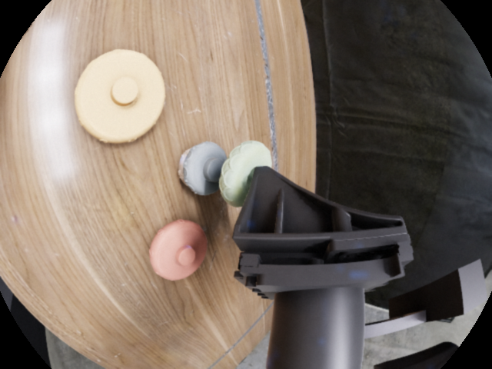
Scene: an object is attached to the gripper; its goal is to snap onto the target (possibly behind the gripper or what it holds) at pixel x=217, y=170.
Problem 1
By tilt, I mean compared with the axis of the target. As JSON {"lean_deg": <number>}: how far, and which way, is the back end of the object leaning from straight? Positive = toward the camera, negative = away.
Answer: {"lean_deg": -4}
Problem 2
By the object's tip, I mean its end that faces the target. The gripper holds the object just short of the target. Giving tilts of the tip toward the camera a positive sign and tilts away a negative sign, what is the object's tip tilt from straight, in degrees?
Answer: +4°
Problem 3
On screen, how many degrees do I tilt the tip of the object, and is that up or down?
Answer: 11°, down
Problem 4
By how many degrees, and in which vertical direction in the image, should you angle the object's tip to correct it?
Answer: 11° down
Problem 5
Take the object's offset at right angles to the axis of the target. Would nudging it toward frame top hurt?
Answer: Yes
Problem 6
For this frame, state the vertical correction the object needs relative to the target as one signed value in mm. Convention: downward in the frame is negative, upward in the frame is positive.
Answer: -3 mm
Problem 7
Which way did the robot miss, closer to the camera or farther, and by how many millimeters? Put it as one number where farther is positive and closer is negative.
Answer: +5 mm
